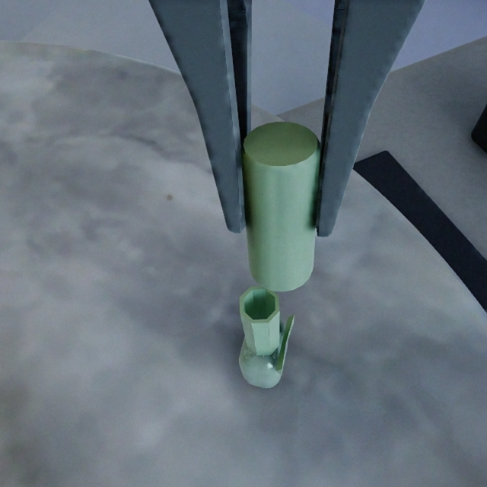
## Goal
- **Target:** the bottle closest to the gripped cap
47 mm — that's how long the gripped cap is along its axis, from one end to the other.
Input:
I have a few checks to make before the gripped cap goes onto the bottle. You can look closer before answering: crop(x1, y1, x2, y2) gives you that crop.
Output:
crop(90, 130, 350, 390)
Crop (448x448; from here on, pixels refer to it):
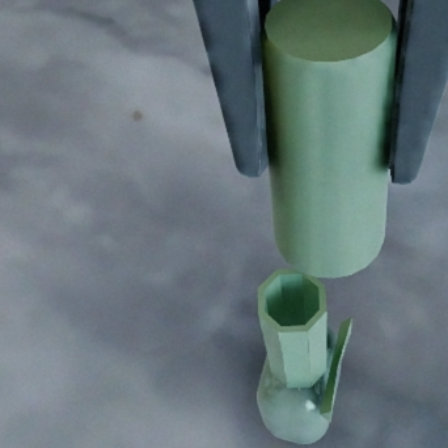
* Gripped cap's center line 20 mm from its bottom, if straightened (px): (328, 174)
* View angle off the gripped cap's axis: 37 degrees
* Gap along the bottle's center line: 27.2 mm
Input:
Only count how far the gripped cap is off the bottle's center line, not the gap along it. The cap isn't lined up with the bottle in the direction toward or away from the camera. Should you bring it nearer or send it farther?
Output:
Nearer
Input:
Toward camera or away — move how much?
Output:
1.7 mm toward the camera.
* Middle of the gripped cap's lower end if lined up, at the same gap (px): (285, 242)
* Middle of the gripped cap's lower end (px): (328, 232)
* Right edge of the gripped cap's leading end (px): (384, 229)
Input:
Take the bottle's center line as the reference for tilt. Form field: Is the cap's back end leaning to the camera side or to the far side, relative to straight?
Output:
The back end leans 9° to the far side.
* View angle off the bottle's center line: 23 degrees
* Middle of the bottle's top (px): (291, 299)
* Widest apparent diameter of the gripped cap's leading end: 110 px
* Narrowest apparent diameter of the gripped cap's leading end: 87 px
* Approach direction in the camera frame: [0.08, 0.51, 0.85]
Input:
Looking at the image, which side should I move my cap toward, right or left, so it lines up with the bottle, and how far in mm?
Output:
Left, 8.1 mm
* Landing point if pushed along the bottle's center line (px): (328, 290)
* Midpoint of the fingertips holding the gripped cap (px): (327, 174)
